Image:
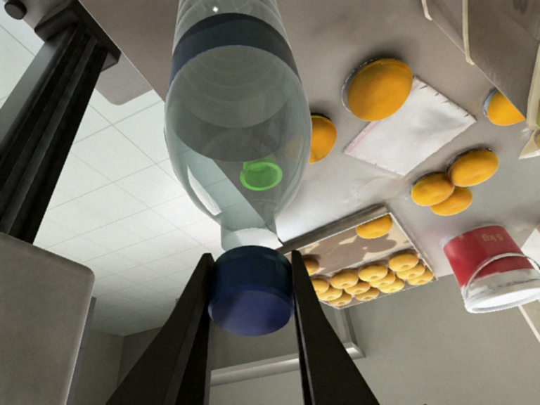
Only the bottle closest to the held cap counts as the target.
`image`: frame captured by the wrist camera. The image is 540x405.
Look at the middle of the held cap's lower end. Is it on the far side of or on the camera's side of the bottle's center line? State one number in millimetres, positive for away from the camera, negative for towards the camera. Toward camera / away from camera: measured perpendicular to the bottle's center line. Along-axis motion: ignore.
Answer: 4

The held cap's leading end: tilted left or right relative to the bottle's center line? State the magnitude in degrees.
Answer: right, 6 degrees

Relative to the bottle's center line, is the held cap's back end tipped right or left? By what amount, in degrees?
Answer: left, 6 degrees

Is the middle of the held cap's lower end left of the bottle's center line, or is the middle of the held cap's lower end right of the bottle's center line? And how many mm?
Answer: 0 mm

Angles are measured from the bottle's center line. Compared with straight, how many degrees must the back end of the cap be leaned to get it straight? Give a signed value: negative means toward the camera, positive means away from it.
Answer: +17°
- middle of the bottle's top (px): [249, 243]
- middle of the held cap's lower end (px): [252, 274]
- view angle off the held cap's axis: 50 degrees
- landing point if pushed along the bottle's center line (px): [250, 246]
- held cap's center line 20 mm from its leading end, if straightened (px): [257, 321]
